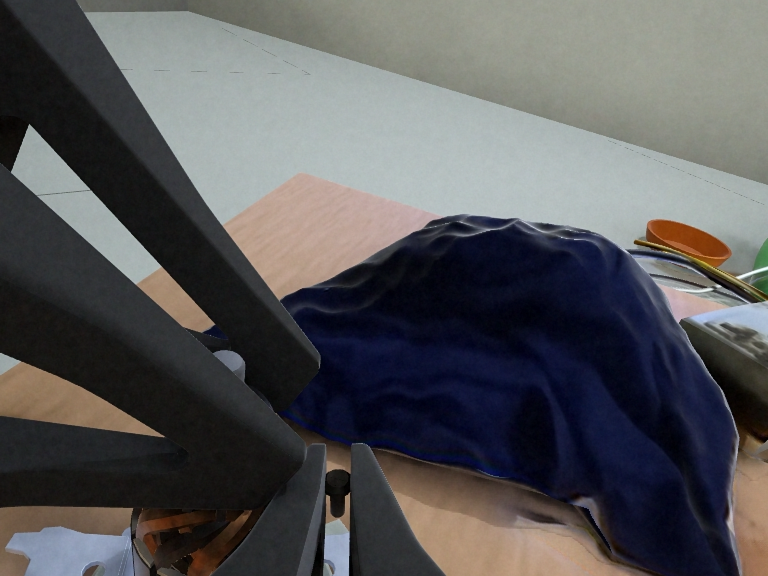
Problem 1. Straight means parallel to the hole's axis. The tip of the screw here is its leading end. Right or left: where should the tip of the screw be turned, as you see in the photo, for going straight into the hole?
left

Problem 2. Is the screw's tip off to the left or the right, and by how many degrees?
The right, 8°

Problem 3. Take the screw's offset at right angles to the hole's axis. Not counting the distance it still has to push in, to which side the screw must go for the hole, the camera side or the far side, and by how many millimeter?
To the far side, 2.4 mm.

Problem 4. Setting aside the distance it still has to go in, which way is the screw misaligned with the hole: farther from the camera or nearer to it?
Nearer

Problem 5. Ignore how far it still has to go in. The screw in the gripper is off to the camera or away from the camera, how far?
To the camera, 2.4 mm.
